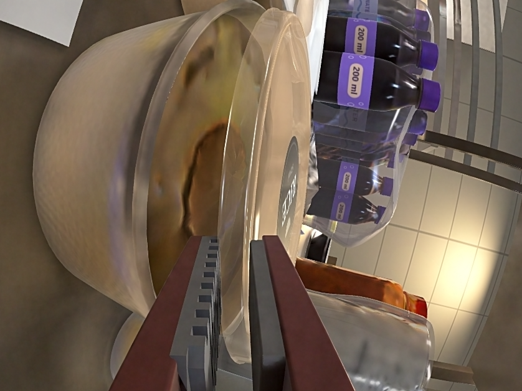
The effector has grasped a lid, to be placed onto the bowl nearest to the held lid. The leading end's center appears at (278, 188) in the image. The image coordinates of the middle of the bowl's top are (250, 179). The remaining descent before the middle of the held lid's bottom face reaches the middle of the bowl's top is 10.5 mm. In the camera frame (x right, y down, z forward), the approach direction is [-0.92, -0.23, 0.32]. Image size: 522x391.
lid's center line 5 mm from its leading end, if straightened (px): (289, 190)
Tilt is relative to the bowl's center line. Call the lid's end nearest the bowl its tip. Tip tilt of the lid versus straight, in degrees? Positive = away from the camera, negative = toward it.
-4°
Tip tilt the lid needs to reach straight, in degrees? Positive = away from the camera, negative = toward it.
+4°
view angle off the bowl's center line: 72°
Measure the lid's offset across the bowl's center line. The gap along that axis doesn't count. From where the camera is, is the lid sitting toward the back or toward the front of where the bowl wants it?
back
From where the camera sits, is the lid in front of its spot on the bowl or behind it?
behind
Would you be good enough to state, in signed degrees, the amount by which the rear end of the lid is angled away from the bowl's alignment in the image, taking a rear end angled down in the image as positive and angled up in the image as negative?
-5°
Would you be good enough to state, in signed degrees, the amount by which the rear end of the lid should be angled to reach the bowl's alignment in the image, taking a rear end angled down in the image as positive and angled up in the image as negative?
+5°
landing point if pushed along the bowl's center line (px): (256, 183)
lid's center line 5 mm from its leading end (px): (290, 189)
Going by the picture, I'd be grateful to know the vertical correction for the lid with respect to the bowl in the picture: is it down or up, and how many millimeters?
Up, 1.6 mm
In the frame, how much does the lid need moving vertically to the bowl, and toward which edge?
1.6 mm, toward the top edge
